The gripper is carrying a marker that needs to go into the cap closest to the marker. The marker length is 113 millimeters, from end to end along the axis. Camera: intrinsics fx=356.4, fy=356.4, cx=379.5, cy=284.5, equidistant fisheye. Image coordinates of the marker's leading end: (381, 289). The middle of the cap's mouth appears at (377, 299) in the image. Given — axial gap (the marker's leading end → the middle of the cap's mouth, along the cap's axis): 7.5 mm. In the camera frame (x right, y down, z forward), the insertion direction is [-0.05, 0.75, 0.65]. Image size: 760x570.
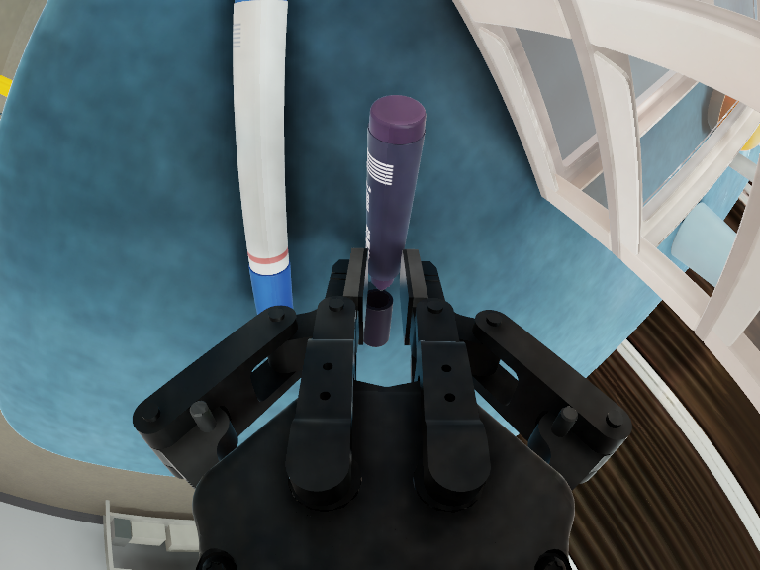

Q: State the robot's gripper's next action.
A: Swing the marker's back end 22.4 degrees further from the camera, pivoting on its leading end. Then push it straight in.
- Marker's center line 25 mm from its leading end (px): (383, 266)
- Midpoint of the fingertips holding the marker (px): (384, 276)
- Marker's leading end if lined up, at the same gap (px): (378, 288)
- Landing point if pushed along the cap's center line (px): (380, 299)
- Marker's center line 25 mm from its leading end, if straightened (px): (383, 251)
